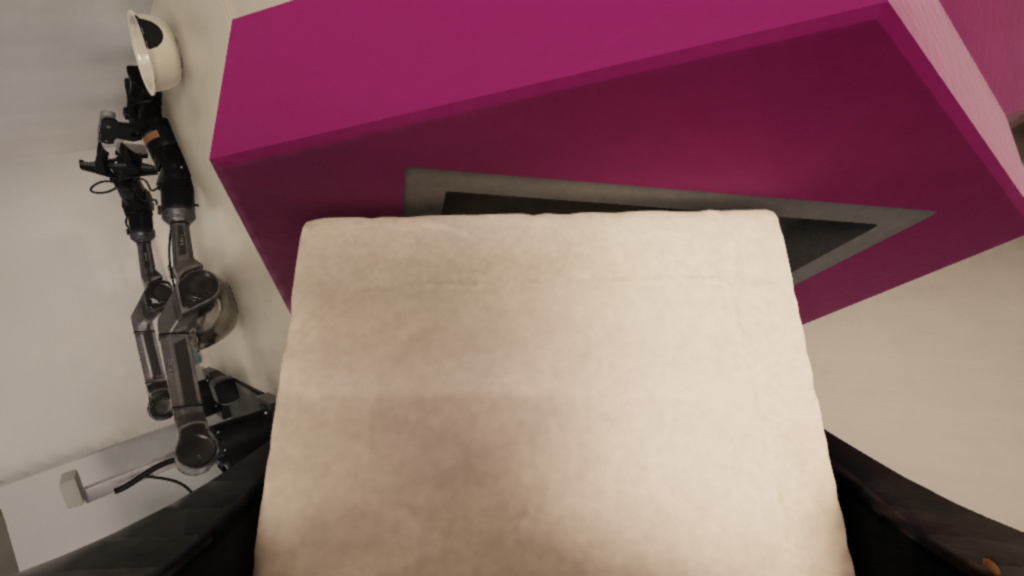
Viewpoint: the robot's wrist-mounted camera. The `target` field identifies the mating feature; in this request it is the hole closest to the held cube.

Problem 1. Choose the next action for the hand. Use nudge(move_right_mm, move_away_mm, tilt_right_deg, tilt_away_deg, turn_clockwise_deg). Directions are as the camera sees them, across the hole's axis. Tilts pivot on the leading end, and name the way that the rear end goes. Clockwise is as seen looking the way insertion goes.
nudge(15.6, 4.3, 0, 4, 12)
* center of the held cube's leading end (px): (534, 299)
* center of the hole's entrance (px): (601, 284)
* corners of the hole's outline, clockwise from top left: (446, 191), (879, 224), (680, 332), (419, 324)
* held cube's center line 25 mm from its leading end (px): (538, 407)
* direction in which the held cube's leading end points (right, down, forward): [-0.02, -0.92, 0.39]
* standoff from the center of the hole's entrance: 0.0041 m
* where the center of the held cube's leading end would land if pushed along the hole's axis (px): (534, 282)
